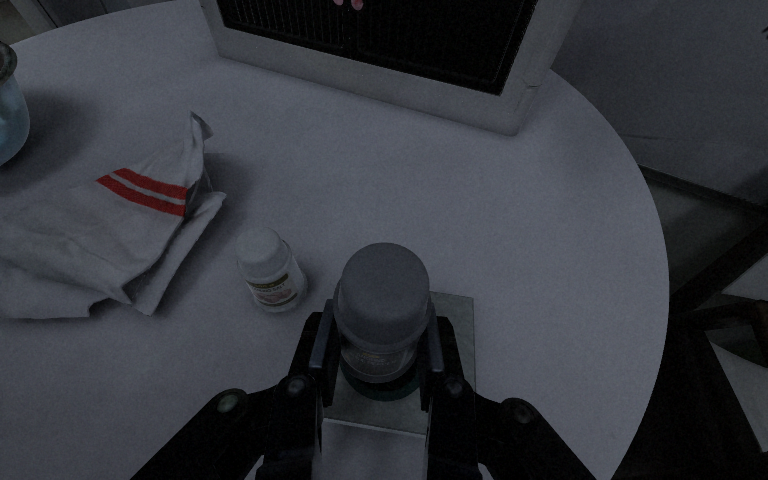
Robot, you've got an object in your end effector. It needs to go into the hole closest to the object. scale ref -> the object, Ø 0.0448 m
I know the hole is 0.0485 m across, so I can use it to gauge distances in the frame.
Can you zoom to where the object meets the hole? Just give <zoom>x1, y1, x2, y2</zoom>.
<zoom>280, 210, 480, 410</zoom>
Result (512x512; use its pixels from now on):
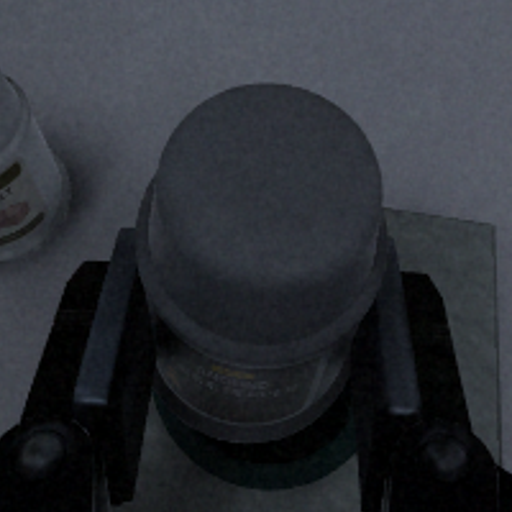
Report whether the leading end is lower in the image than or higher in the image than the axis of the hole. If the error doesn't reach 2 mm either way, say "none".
lower
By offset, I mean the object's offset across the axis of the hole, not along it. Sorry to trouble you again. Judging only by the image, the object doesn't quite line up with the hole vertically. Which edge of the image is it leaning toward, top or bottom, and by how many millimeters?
Bottom, 3.2 mm
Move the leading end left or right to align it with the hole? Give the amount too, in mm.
right, 6.4 mm
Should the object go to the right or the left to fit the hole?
It should go to the right.
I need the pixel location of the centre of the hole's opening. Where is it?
(269,353)
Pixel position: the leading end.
(248,322)
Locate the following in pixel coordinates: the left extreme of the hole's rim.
(169,352)
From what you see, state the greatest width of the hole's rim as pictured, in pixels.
206 px
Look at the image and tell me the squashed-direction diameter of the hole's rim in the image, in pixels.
196 px
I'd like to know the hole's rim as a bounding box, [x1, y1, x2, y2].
[170, 259, 367, 463]
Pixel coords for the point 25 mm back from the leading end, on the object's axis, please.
(254,282)
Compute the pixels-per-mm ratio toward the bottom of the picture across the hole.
4.2
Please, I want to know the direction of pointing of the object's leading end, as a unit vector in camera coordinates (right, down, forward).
[-0.06, 0.55, 0.83]
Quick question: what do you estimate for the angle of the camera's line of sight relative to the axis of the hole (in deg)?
15 degrees
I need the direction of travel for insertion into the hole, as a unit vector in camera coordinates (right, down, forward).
[-0.06, 0.56, 0.82]
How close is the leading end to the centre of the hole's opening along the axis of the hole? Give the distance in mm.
Unclear when looking along the axis: probably 24 to 45 mm. A look from the side would settle it.
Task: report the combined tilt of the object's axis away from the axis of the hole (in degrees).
1 degree
